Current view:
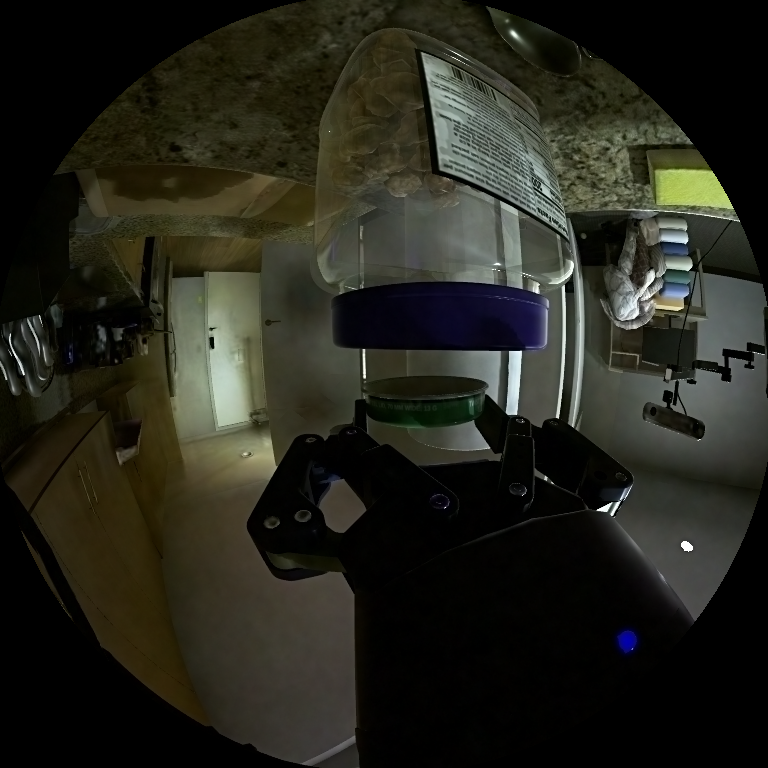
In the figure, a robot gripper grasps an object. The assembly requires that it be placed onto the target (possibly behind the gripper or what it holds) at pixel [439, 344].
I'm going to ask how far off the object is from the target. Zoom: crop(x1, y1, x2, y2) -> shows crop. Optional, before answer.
crop(260, 210, 640, 590)
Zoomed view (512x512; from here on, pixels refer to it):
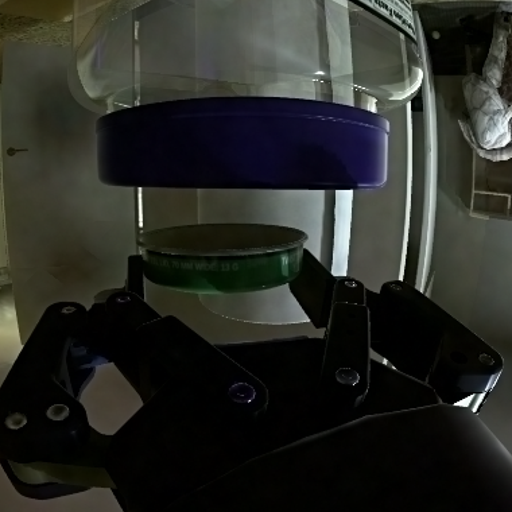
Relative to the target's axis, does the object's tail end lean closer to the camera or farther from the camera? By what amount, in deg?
1° closer
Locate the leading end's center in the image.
(221, 233)
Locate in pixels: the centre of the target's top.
(242, 181)
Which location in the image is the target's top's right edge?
(373, 185)
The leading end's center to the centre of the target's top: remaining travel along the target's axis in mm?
22.9 mm
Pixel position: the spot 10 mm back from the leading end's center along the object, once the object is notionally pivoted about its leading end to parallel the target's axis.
(221, 256)
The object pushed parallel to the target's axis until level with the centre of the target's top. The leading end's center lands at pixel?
(221, 180)
